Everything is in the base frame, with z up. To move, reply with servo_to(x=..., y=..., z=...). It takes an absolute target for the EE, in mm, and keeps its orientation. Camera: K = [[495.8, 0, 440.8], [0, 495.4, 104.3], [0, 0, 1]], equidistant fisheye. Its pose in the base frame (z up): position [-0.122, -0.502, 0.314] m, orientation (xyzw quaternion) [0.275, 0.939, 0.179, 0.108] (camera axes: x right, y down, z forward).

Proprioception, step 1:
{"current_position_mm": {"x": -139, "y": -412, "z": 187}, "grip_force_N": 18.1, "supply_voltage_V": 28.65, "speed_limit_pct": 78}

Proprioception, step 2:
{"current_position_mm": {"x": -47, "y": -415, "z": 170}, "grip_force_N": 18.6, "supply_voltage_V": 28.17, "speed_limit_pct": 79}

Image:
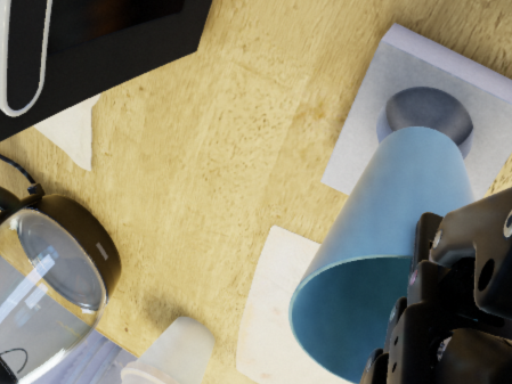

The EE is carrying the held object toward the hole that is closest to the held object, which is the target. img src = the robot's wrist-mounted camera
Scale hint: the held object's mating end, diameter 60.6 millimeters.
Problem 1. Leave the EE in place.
servo_to(x=-47, y=-415, z=170)
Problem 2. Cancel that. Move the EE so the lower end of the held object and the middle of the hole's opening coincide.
servo_to(x=-53, y=-423, z=148)
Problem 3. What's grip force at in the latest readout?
18.6 N
